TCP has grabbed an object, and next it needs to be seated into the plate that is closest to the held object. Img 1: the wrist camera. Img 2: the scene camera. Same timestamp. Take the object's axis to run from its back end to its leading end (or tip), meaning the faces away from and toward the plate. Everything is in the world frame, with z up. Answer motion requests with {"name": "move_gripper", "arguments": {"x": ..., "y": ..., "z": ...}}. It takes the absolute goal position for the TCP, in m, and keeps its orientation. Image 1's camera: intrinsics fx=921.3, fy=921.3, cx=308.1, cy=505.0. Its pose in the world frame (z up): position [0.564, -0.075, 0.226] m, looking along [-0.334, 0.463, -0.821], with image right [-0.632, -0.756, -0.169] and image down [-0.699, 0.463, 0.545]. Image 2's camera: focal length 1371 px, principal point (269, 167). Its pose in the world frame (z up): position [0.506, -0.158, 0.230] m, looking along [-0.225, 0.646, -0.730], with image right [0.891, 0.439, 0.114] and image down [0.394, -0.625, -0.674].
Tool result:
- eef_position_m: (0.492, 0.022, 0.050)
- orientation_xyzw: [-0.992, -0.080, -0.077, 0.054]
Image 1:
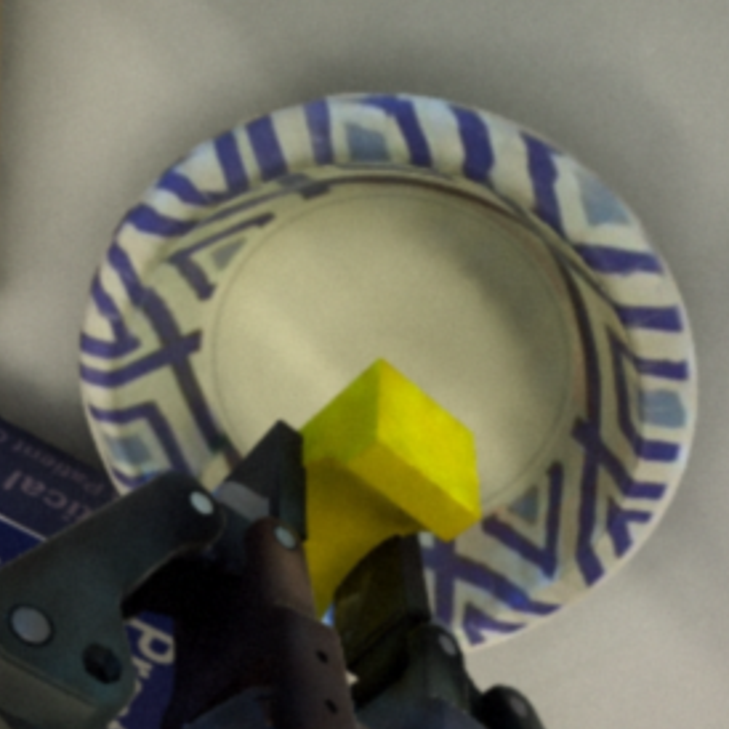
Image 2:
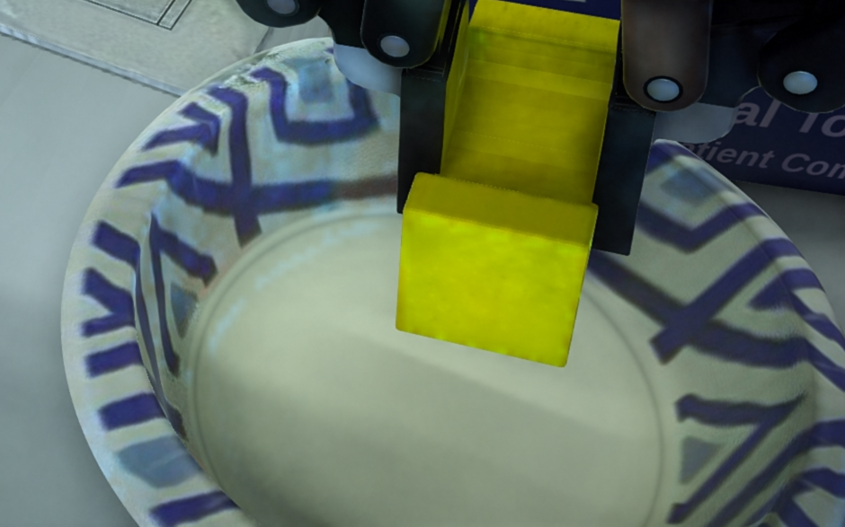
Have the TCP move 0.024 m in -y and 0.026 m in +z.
{"name": "move_gripper", "arguments": {"x": 0.492, "y": -0.002, "z": 0.076}}
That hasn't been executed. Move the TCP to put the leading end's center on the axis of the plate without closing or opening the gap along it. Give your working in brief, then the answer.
Now at (0.492, 0.022, 0.050)
Move by (-0.002, -0.005, 0.000)
x: 0.492 - 0.002 = 0.490
y: 0.022 - 0.005 = 0.017
z: 0.050 + 0.000 = 0.050
Final answer: {"name": "move_gripper", "arguments": {"x": 0.490, "y": 0.017, "z": 0.050}}
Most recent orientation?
[-0.992, -0.080, -0.077, 0.054]
